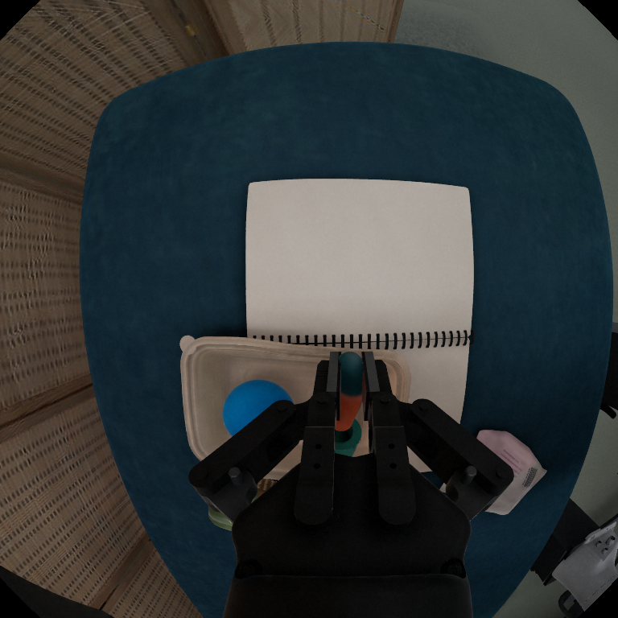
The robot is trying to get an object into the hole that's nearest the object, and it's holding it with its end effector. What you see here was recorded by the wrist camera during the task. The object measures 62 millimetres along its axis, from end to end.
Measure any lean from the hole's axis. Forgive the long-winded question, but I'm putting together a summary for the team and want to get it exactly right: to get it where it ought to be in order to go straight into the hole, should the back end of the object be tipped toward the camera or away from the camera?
Toward
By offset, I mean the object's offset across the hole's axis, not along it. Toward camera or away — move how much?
1.7 mm away from the camera.
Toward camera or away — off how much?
1.7 mm toward the camera.
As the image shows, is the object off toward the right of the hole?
No
